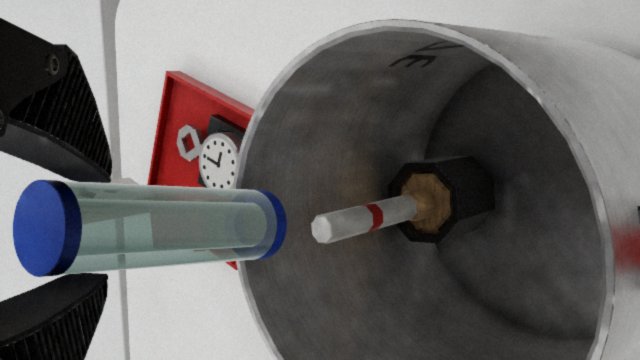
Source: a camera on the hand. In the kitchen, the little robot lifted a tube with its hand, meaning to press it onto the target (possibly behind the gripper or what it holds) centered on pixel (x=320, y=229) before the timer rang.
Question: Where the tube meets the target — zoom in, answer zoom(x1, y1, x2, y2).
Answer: zoom(120, 120, 340, 340)
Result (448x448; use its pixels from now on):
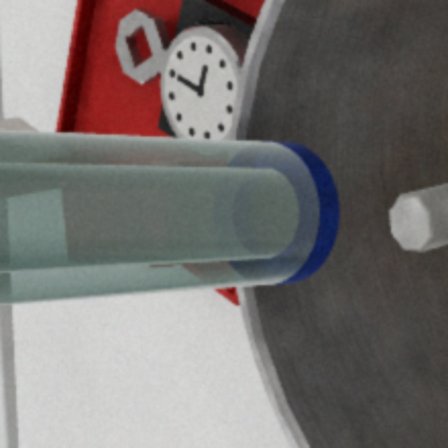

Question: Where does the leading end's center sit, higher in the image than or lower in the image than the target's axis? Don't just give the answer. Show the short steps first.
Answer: Leading end at [285, 212], target at [408, 223]
Gap along the axis ≈ 29.2 mm
Pushed straight on, it lands at [383, 190]
Its miss has a component of 38.7 px up in the image
Scale that way ≈ 4.7 px/mm
Offset = 38.7 / 4.7 = 8.2 mm
So: higher

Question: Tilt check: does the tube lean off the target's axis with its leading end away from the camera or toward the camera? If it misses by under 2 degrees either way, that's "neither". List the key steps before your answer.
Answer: Leading end at [285, 212]
50 mm back along its center line: [87, 215]
If it were straight, that would be at [75, 260]
The difference has a component of 18.5 px toward the camera
At about 3.46 px/mm, that's 18.5 / 3.46 = 5.3 mm
Its back end leans asin(5.3 / 50) = 6° that way, so its leading end points away from the camera
So: away

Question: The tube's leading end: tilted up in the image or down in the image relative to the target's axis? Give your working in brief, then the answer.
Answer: Leading end at [285, 212]
50 mm back along its center line: [87, 215]
If it were straight, that would be at [75, 260]
The difference has a component of 40.1 px up in the image
At about 5.9 px/mm, that's 40.1 / 5.9 = 6.8 mm
Its back end leans asin(6.8 / 50) = 8° that way, so its leading end points down in the image
So: down

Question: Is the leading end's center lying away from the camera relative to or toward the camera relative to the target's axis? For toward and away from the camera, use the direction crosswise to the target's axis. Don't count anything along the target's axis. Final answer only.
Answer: away

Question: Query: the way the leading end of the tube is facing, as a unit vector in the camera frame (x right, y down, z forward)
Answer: [0.60, 0.04, 0.80]
